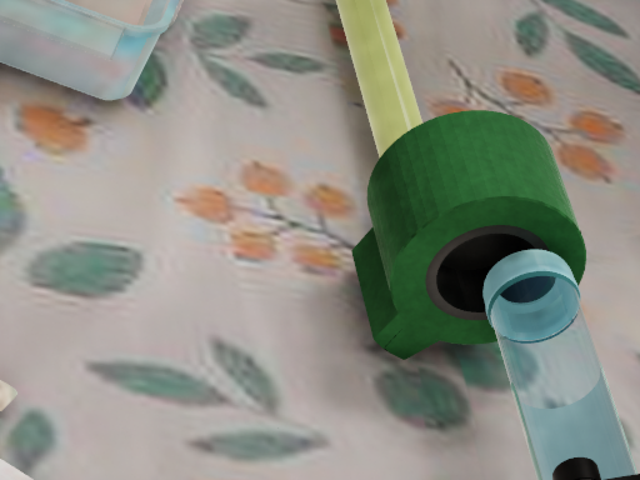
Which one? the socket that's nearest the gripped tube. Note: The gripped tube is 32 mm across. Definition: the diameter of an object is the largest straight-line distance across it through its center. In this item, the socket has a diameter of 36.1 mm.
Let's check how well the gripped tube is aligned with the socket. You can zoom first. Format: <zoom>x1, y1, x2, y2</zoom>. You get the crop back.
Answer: <zoom>330, 170, 640, 480</zoom>
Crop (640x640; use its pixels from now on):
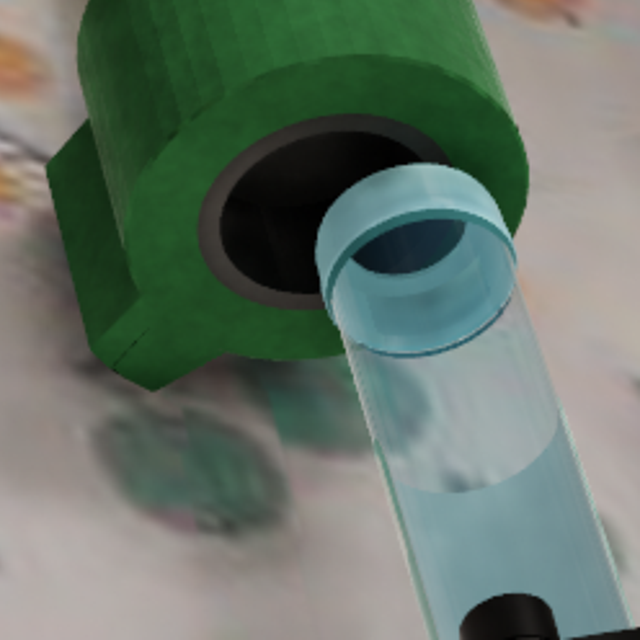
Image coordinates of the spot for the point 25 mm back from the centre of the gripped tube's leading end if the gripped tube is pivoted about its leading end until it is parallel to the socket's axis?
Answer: (438, 333)
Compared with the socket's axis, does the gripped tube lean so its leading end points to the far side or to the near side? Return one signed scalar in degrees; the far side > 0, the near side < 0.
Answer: +1
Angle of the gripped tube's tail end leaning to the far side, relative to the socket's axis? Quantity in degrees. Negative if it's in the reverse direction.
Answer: -1
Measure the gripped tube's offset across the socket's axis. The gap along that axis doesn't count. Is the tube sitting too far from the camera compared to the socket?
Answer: Yes
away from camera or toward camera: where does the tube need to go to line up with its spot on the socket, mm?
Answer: toward camera, 4.5 mm
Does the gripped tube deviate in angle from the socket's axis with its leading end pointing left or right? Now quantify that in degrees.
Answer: 0°
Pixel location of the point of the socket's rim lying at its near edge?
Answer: (303, 137)
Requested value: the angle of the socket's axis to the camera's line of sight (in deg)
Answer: 45
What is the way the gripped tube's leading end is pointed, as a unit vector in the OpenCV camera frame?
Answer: [-0.15, -0.65, 0.75]
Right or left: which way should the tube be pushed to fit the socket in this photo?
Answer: It should be pushed to the left.
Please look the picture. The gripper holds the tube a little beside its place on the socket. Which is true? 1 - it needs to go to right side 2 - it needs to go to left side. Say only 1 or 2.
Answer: 2
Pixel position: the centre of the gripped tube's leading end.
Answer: (405, 228)
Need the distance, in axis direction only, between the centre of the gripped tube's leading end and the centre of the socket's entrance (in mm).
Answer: 4.1
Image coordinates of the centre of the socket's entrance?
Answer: (327, 213)
